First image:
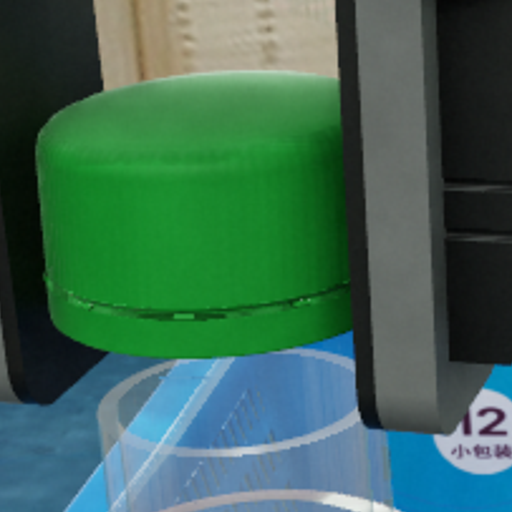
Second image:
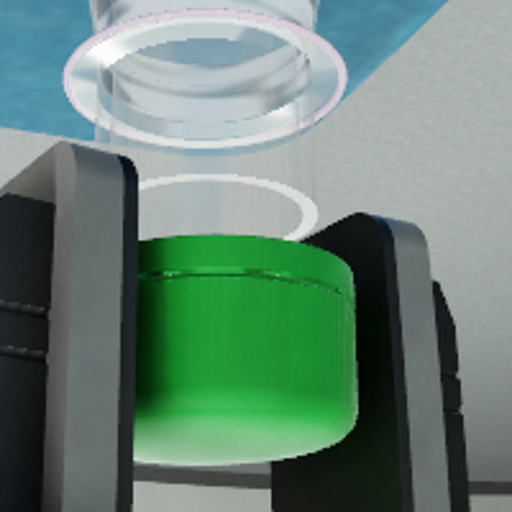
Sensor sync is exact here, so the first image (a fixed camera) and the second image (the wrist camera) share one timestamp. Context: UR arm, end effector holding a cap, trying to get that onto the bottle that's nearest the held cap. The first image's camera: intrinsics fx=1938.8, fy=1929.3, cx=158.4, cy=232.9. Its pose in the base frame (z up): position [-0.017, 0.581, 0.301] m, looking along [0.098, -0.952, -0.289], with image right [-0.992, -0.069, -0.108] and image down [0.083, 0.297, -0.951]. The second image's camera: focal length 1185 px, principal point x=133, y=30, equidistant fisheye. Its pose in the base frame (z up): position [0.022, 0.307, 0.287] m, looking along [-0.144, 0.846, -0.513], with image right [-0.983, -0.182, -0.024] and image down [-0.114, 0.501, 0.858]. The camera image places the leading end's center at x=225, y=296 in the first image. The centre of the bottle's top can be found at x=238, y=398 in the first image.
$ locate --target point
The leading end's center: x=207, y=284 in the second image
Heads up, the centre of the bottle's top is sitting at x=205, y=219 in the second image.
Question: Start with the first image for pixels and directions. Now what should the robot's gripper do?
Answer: Move the cap 2.8 mm nearer to the camera. Then guide it straight on.
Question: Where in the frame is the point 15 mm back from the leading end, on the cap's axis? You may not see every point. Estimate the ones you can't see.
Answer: x=211, y=129
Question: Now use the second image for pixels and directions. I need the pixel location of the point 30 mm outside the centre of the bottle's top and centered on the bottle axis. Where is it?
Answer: x=204, y=489
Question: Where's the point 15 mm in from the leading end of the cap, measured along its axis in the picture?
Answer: x=209, y=423
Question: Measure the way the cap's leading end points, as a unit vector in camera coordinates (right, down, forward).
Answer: [0.01, -0.86, 0.51]
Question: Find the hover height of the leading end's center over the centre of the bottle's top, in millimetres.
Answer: 8.5 mm
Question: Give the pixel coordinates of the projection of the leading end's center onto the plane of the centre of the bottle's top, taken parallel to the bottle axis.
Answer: x=207, y=209
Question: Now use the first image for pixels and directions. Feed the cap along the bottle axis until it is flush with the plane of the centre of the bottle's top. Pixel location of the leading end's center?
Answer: x=235, y=387
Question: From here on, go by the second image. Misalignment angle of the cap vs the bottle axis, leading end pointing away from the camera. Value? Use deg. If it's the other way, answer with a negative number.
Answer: -0.3
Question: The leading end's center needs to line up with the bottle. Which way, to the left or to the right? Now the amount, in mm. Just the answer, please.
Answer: left, 0.3 mm
